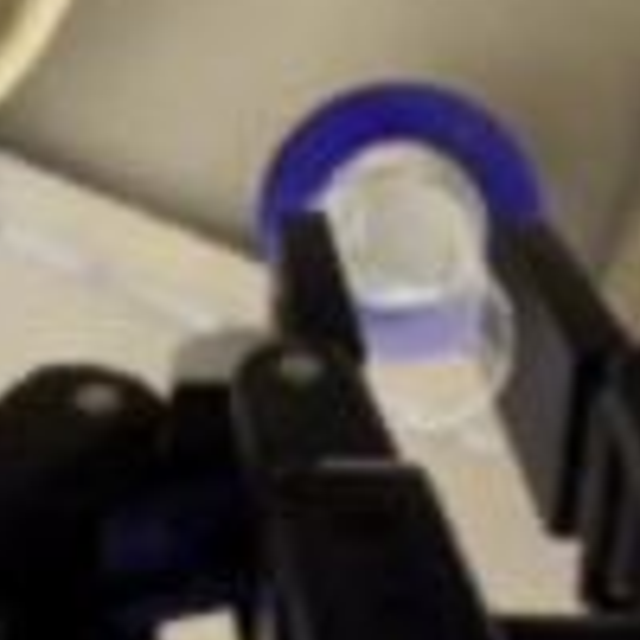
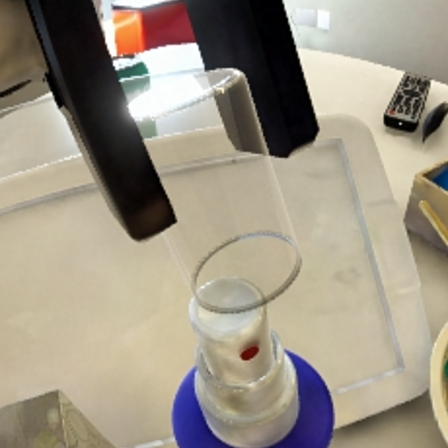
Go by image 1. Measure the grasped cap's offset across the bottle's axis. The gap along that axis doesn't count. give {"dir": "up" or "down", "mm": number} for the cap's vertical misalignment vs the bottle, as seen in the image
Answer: {"dir": "down", "mm": 1.2}
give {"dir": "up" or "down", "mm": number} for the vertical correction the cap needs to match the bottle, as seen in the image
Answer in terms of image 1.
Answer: {"dir": "up", "mm": 1.2}
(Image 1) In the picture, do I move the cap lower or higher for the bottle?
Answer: Move it higher in the picture.
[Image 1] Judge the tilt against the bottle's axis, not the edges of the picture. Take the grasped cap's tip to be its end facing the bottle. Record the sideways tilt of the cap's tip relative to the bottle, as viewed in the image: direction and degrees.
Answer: Left, 7°
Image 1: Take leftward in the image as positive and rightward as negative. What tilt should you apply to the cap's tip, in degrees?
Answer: -7°
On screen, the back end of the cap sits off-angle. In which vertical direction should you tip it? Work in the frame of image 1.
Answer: Up
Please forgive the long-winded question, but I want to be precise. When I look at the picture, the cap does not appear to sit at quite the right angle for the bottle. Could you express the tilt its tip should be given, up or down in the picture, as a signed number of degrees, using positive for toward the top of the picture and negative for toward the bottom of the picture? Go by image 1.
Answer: -14°
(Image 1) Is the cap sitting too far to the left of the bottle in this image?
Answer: Yes
